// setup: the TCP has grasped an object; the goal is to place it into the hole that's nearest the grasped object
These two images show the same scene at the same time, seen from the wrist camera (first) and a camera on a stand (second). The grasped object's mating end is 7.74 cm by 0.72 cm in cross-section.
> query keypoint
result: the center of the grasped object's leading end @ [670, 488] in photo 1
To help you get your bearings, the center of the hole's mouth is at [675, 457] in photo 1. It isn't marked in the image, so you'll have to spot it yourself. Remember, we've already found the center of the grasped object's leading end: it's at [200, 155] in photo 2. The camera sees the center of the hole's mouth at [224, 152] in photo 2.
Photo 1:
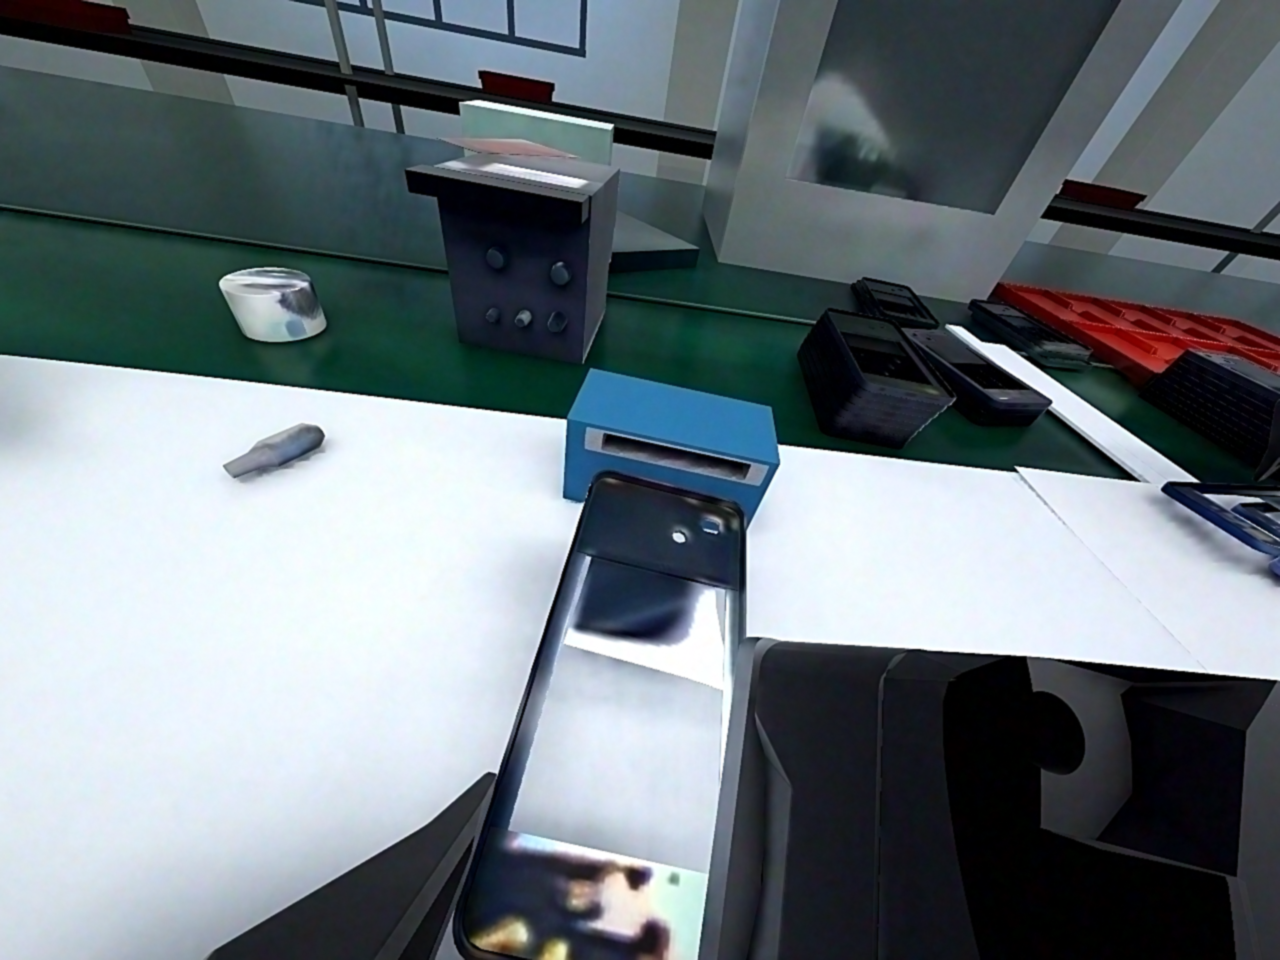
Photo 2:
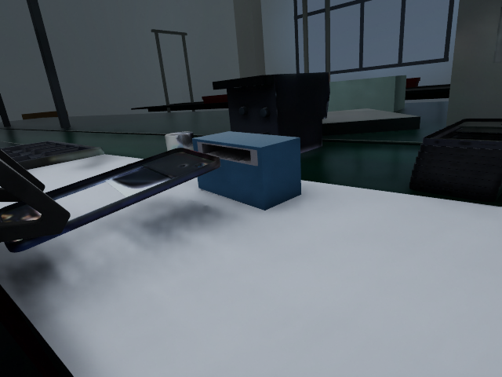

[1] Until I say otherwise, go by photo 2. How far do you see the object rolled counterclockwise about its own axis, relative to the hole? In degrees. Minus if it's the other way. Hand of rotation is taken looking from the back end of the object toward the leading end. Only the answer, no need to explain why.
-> -3
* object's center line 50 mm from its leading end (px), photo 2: [154, 172]
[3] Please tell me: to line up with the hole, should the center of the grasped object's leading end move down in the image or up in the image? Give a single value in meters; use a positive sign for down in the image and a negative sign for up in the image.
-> 0.0030
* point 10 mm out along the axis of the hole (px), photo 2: [216, 154]
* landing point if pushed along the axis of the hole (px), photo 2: [223, 149]
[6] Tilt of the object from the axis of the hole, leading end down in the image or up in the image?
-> up
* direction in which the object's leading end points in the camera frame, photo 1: [0.16, -0.73, 0.66]
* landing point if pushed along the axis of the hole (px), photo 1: [674, 452]
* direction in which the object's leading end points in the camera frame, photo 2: [0.73, -0.37, 0.58]
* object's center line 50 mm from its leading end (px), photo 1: [656, 576]
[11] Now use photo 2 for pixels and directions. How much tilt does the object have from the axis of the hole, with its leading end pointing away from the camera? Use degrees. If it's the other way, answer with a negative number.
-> -2
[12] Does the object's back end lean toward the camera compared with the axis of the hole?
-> no
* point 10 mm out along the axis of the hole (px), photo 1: [673, 468]
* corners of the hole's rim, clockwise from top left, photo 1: [603, 432], [751, 464], [744, 481], [600, 450]
